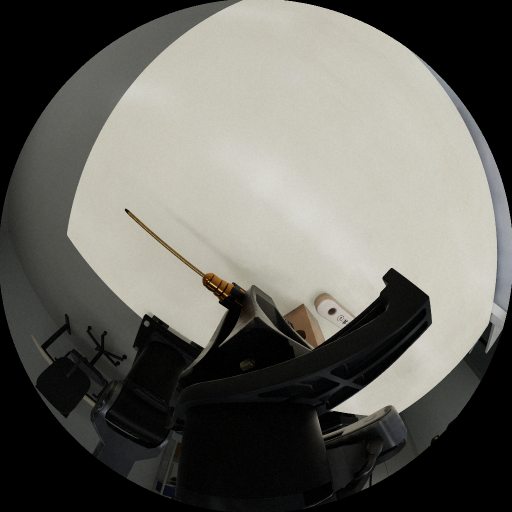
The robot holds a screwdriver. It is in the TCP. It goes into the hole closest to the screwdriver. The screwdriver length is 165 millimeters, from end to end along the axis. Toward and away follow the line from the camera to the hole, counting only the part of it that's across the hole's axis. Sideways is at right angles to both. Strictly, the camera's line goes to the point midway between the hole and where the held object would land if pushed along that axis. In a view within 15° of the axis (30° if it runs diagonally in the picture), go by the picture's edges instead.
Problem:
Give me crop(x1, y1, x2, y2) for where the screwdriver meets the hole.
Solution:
crop(220, 270, 340, 390)
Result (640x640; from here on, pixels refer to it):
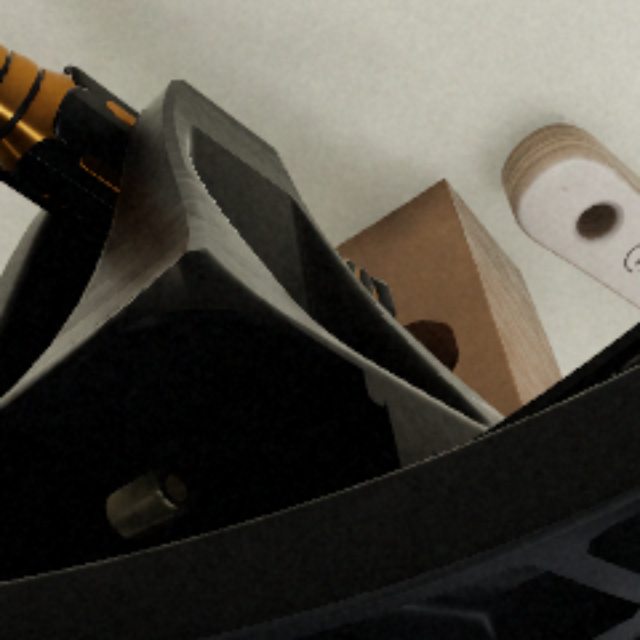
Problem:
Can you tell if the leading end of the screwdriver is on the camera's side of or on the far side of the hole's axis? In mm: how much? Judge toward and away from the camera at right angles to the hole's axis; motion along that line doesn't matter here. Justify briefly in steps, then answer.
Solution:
Leading end at (354, 333), hole at (406, 368)
Gap along the axis ≈ 28.6 mm
Pushed straight in, it lands at (440, 416)
Its miss has a component of 58.0 px towards the camera
Scale that way ≈ 3.46 px/mm
Offset = 58.0 / 3.46 = 16.8 mm
Answer: 16.8 mm to the camera's side
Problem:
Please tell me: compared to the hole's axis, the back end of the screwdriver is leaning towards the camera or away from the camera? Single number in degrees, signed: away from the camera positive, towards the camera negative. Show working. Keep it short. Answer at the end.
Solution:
If it were straight, the screwdriver would be seen about 53° from end-on
It's seen about 52° from end-on
Its back end leans 53 - 52 = 1° towards the camera, so its leading end points away from the camera
Answer: -1
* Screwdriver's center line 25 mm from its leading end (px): (246, 265)
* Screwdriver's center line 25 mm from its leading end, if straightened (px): (264, 242)
